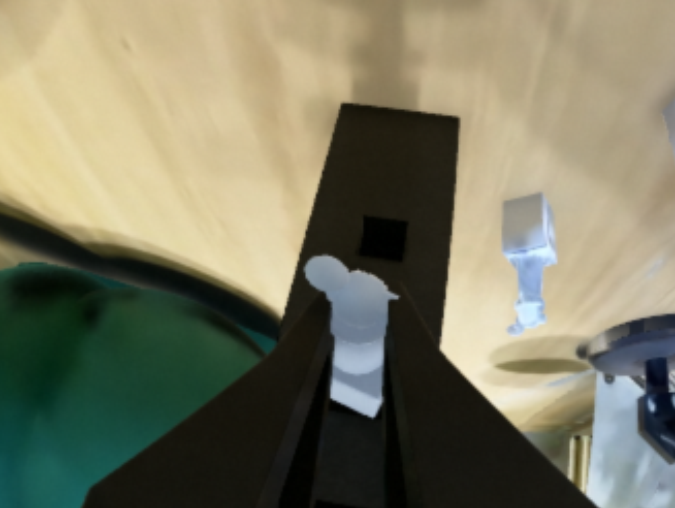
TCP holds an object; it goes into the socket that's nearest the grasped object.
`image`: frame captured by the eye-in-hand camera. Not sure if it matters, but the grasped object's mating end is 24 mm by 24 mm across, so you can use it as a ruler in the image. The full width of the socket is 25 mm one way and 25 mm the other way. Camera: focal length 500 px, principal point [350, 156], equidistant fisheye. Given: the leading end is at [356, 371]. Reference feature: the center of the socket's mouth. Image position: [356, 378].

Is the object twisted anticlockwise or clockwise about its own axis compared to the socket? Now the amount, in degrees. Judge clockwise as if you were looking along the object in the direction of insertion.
Clockwise, 16°
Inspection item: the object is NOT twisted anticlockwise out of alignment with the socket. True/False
True
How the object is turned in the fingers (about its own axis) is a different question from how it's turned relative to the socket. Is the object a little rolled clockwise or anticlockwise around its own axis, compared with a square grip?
Clockwise
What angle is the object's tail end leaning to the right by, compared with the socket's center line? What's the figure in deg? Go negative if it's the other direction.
+1
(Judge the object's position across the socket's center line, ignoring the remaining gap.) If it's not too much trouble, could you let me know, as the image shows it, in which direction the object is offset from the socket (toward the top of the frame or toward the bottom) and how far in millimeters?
Toward the top of the frame, 2.1 mm
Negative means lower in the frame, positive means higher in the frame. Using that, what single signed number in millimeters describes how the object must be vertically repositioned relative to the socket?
-2.1 mm
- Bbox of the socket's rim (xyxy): [311, 337, 399, 420]
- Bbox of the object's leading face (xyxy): [307, 326, 404, 418]
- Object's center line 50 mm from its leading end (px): [358, 324]
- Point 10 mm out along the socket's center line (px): [355, 371]
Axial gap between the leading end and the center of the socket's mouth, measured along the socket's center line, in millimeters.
Can't tell exactly when looking along the axis: roughly 0 to 7 mm. A side view would help.
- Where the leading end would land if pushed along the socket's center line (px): [356, 372]
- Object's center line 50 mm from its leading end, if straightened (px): [354, 321]
